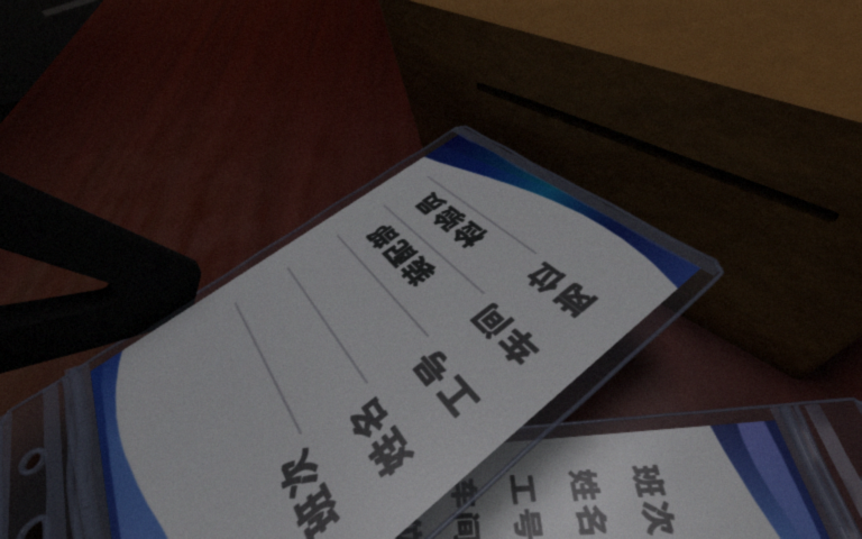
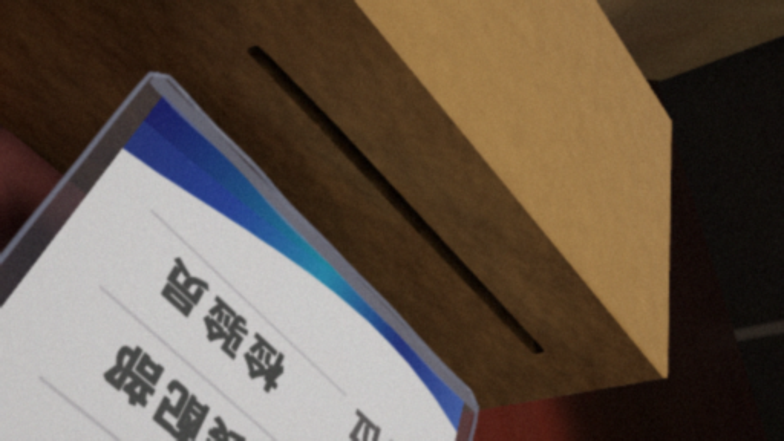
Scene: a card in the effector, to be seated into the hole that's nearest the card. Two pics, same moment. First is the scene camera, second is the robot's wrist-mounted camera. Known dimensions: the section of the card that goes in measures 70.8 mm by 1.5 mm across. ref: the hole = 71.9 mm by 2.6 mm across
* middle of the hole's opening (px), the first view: (616, 136)
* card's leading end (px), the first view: (564, 178)
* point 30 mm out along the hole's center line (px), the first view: (517, 239)
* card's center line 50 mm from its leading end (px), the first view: (369, 320)
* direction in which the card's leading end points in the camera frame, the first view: [0.79, -0.57, 0.24]
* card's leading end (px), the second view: (334, 249)
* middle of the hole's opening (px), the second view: (416, 221)
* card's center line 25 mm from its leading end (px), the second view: (277, 385)
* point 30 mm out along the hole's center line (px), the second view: (373, 402)
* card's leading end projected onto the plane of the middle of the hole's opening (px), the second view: (346, 210)
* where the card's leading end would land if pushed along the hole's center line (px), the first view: (585, 157)

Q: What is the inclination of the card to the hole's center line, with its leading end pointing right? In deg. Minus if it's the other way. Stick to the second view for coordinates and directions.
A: 4

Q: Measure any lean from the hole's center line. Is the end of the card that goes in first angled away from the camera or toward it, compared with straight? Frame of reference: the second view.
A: away

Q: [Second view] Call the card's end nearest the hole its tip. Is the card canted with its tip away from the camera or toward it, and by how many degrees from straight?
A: Tip away from the camera, 8°

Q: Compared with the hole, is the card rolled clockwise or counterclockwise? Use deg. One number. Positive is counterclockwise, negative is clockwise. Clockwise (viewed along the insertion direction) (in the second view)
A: 5
